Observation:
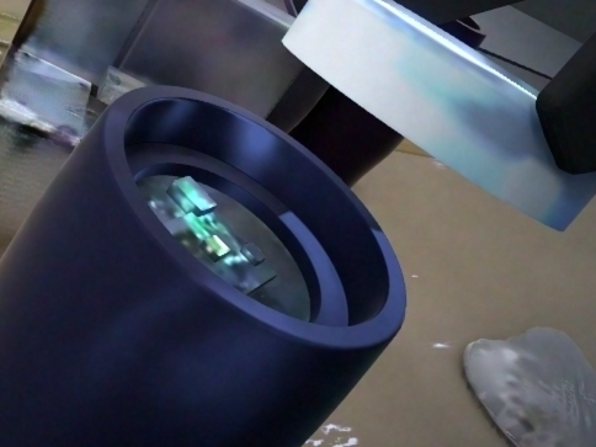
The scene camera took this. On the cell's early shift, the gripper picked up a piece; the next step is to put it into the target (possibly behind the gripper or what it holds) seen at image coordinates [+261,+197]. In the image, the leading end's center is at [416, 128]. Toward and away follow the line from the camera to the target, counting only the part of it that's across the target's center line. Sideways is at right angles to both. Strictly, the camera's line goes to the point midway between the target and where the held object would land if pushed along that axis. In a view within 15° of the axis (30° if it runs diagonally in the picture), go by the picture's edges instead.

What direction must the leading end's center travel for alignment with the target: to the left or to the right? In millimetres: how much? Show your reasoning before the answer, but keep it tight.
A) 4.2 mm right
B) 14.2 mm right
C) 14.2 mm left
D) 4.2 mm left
Leading end at [416, 128], target at [261, 197]
Gap along the axis ≈ 28.9 mm
Pushed straight in, it lands at [324, 232]
Its miss has a component of 70.9 px to the right
Scale that way ≈ 4.99 px/mm
Offset = 70.9 / 4.99 = 14.2 mm
Answer: C
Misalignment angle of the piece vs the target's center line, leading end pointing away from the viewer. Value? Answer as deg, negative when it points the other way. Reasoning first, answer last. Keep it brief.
Leading end at [416, 128]
10 mm back along its center line: [449, 83]
If it were straight, that would be at [452, 87]
The difference has a component of 2.4 px away from the viewer
At about 1.16 px/mm, that's 2.4 / 1.16 = 2.1 mm
Its back end leans asin(2.1 / 10) = 12° that way, so its leading end points toward the viewer
Answer: -12
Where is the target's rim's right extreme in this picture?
[386, 300]
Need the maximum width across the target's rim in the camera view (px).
313 px
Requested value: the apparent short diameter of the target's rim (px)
146 px
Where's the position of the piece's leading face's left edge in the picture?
[284, 40]
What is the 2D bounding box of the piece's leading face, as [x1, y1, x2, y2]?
[282, 39, 563, 231]
